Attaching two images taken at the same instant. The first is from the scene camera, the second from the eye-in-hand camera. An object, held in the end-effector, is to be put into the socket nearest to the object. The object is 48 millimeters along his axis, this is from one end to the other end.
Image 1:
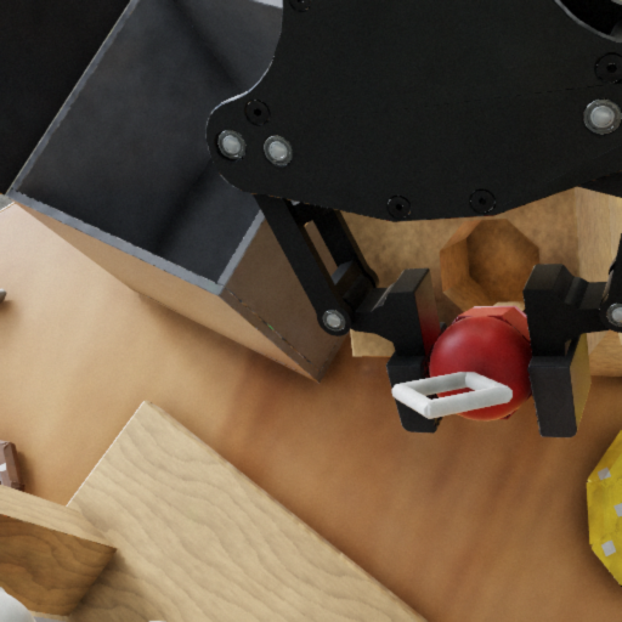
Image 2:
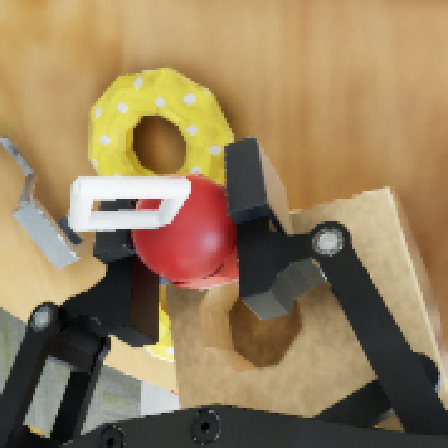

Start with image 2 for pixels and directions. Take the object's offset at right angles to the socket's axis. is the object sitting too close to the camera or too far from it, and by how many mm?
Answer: too far from the camera, 13 mm

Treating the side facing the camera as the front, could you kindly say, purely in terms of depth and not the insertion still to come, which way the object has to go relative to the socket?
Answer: Toward the front

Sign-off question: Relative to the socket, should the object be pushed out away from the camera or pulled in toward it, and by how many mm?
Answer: In toward the camera, 13 mm

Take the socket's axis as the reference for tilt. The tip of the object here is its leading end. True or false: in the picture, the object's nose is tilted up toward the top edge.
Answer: True

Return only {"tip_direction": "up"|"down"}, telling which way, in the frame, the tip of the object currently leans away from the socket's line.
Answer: {"tip_direction": "up"}

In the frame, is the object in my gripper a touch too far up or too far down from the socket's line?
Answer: up

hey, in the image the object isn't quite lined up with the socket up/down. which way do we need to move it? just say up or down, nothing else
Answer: down

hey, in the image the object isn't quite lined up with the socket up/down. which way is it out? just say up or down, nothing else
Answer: up
